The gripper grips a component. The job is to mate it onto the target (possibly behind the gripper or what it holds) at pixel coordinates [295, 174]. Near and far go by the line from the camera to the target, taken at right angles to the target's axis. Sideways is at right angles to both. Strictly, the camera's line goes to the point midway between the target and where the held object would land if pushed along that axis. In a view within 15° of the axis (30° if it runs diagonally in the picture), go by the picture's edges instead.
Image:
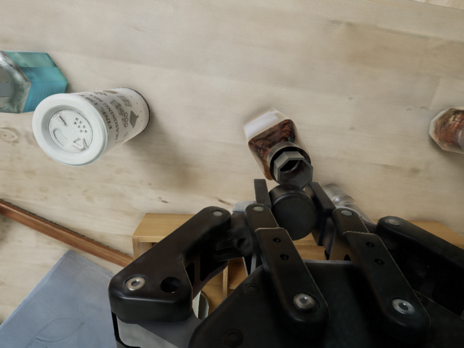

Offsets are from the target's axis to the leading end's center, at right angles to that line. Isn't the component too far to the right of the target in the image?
No

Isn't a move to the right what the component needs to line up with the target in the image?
Yes

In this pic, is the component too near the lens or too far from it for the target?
Too far

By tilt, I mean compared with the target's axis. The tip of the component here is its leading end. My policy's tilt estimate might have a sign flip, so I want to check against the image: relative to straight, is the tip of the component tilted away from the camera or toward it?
The tip is tilted away from the camera.

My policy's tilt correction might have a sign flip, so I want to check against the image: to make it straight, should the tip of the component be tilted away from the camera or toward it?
The tip should be tilted toward the camera.
